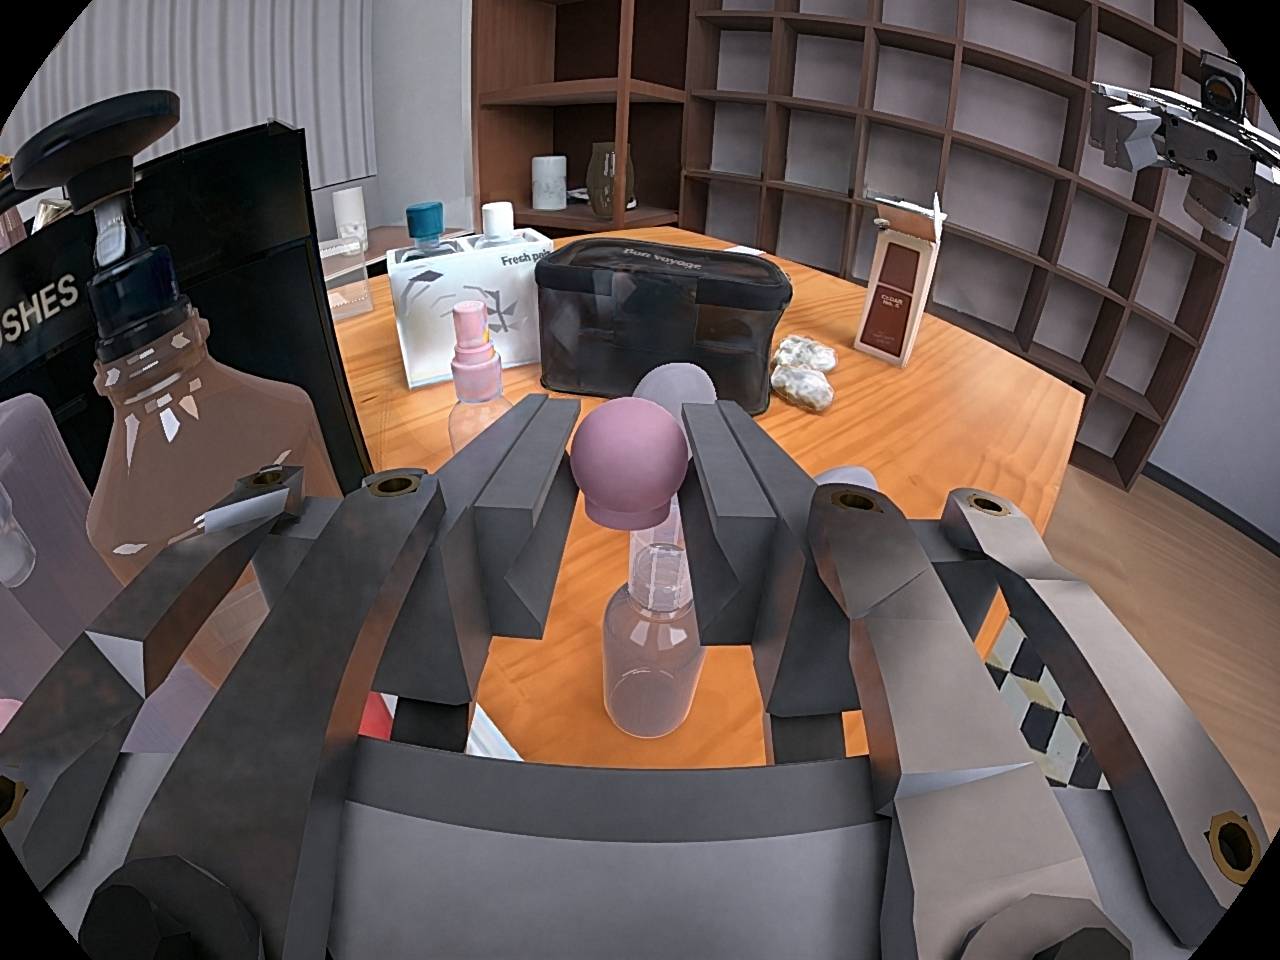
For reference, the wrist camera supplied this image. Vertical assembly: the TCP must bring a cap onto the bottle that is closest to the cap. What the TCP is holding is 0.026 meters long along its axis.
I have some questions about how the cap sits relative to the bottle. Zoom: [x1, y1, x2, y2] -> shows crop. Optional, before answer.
[450, 290, 750, 590]
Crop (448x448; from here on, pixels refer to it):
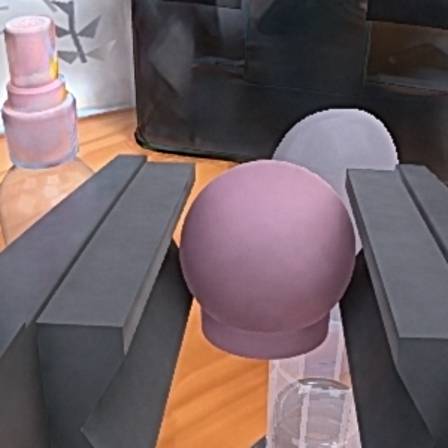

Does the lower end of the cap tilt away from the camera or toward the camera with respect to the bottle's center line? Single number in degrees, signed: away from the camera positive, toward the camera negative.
-13

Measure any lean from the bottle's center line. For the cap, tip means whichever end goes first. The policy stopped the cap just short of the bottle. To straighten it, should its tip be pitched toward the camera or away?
Its tip should be pitched away from the camera.

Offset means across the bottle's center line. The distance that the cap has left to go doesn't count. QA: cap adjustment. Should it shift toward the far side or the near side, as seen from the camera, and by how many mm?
Far side, 0.7 mm

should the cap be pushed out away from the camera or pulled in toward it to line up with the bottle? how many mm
pushed out away from the camera, 0.7 mm
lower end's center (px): (264, 327)
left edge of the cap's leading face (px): (201, 323)
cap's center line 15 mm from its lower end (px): (268, 235)
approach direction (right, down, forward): [-0.04, 0.78, 0.63]
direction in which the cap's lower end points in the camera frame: [-0.04, 0.90, 0.43]
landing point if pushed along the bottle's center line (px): (263, 353)
